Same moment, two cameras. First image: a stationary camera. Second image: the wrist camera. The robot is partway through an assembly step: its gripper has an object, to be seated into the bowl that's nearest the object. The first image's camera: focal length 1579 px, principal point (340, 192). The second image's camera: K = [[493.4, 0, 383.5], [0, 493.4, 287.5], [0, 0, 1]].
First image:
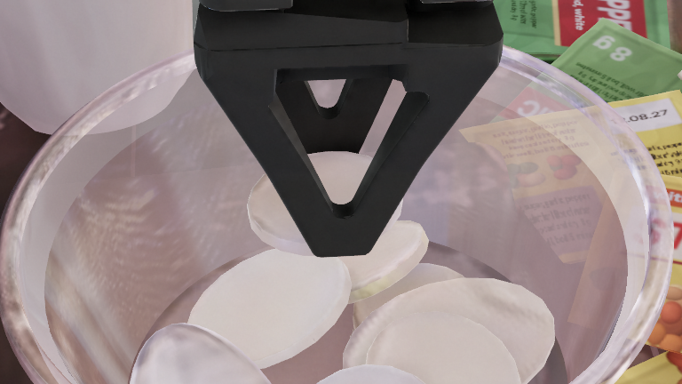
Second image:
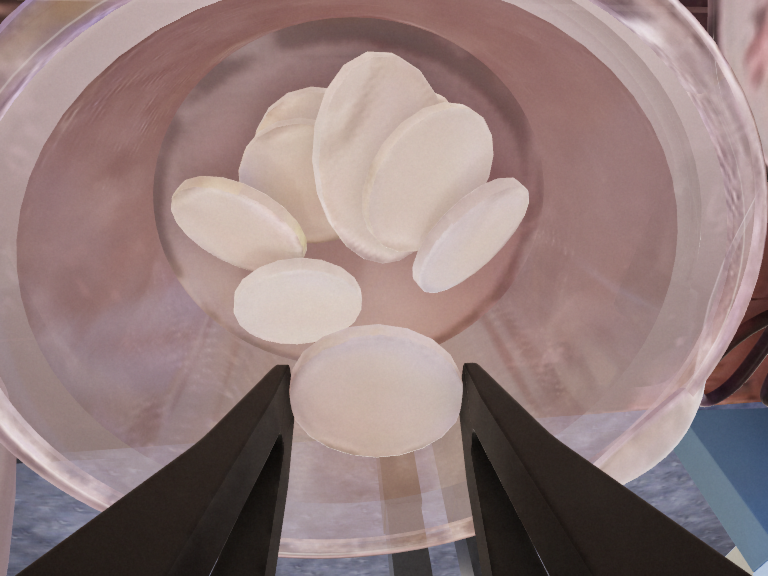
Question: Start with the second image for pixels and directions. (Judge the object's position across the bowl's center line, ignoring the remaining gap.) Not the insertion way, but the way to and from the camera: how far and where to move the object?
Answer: 2 mm closer to the camera
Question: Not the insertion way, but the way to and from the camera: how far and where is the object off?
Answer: 2 mm too far from the camera
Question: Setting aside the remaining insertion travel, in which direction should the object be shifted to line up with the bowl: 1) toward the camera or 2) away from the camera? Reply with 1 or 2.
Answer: 1
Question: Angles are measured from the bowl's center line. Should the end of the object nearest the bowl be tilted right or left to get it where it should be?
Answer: left
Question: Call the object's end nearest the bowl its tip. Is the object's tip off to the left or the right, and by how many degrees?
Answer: The right, 3°
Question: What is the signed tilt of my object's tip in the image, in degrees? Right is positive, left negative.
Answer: 3°
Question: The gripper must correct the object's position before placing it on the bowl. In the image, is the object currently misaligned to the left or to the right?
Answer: To the right
